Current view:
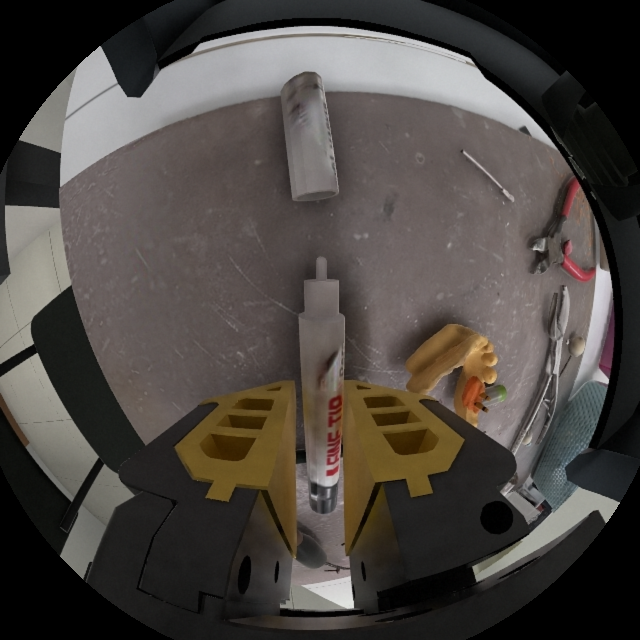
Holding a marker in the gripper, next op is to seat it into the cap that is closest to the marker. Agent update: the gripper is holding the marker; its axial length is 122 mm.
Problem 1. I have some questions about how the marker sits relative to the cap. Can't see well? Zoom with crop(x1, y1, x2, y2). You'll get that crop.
crop(190, 140, 410, 360)
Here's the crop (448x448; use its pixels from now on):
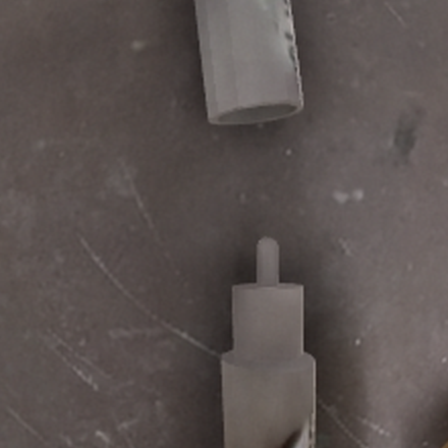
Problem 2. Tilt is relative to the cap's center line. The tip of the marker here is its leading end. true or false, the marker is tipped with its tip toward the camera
false
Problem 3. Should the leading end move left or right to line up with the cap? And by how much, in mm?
Right, 0.4 mm
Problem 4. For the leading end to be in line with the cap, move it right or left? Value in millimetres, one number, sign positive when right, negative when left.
+0.4
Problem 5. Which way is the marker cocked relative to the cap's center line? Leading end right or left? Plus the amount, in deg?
Right, 5.4°
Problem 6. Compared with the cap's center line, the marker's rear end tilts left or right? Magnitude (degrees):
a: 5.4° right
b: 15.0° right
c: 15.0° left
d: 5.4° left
d
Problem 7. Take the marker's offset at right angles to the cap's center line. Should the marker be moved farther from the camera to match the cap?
Yes
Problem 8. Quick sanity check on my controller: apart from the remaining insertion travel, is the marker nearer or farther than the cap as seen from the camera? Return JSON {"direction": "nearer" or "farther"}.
{"direction": "nearer"}
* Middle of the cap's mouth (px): [256, 113]
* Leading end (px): [267, 237]
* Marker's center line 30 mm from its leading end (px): [269, 422]
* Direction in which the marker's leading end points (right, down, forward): [-0.01, -0.97, -0.25]
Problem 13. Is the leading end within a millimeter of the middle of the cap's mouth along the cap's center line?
No
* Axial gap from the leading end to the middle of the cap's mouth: 19.8 mm
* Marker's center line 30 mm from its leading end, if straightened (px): [285, 416]
